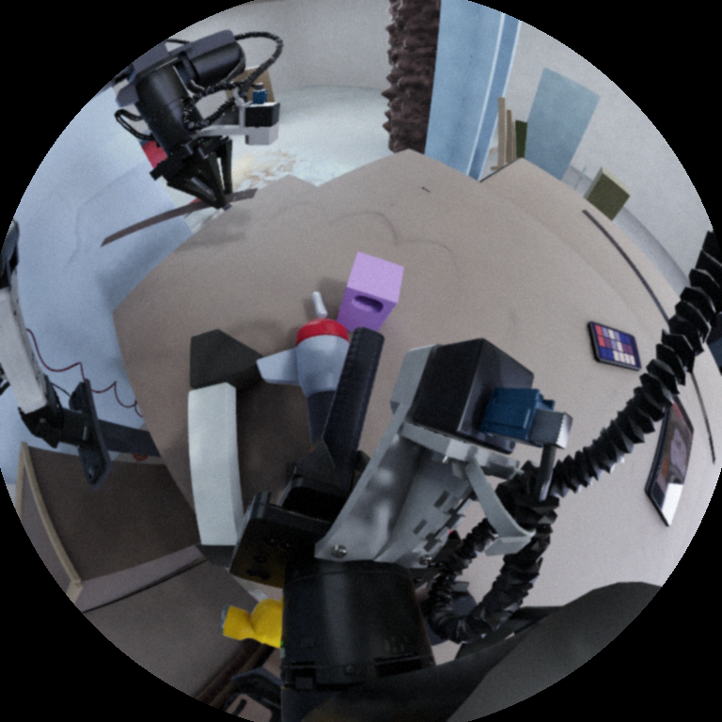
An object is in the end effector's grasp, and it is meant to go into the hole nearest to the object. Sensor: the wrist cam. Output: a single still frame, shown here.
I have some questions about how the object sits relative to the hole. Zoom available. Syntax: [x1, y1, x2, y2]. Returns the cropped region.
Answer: [300, 270, 500, 470]
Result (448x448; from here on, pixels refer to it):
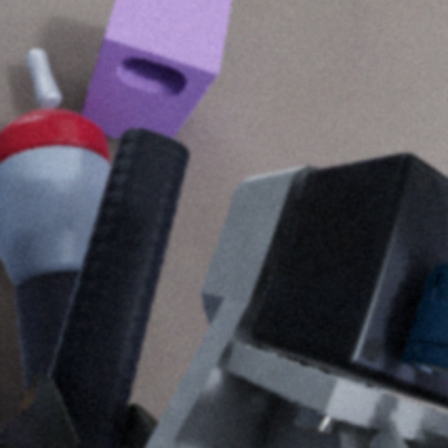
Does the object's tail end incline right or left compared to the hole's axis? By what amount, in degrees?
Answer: 2° left
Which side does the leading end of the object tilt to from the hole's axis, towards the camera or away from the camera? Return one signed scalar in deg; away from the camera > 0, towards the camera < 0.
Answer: 10
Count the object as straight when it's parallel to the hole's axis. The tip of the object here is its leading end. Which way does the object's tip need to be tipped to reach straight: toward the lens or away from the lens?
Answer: Toward the lens, by 10°.
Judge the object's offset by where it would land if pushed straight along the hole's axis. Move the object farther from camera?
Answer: Yes
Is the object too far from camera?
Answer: No
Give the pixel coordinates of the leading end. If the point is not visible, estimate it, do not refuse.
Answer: (154, 146)
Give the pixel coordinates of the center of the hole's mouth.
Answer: (151, 77)
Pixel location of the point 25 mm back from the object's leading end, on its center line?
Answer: (140, 197)
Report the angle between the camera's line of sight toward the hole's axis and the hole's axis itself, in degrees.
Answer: 58
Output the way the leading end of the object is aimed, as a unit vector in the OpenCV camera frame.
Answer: [0.23, -0.84, 0.49]
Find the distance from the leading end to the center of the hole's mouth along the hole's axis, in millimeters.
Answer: 37
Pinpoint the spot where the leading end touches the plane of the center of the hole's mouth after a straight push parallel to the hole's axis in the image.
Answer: (171, 72)
